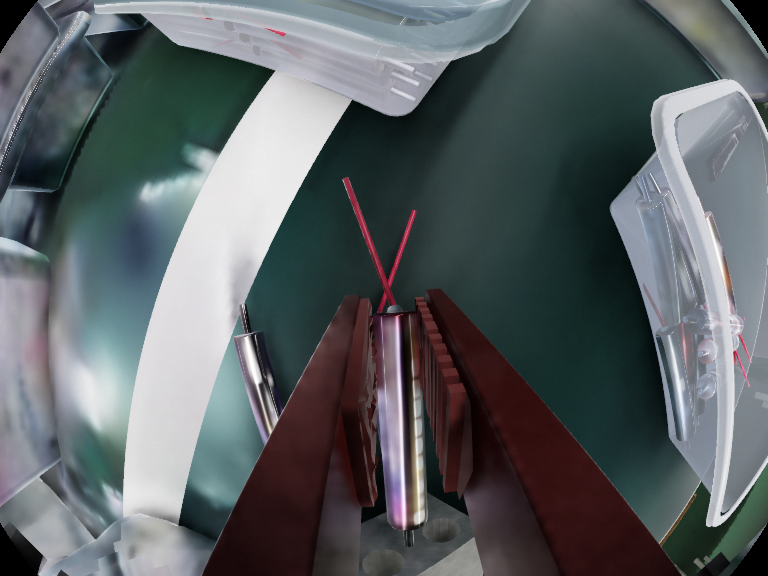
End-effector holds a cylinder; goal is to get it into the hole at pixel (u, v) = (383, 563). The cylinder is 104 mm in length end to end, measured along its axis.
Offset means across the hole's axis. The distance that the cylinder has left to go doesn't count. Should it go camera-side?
Yes.
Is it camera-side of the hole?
No.
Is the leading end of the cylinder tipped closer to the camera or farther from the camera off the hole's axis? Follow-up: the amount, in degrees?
Closer, 4°
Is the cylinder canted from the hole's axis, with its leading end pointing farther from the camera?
No
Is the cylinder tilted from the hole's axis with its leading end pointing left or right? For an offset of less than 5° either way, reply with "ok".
ok
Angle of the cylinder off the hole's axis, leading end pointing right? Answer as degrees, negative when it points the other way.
-1
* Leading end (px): [409, 544]
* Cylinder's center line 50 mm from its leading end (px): [399, 393]
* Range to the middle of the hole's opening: 10.6 cm
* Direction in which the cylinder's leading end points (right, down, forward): [0.07, 0.99, -0.08]
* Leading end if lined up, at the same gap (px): [381, 552]
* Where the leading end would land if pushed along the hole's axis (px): [410, 555]
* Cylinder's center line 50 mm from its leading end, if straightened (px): [395, 398]
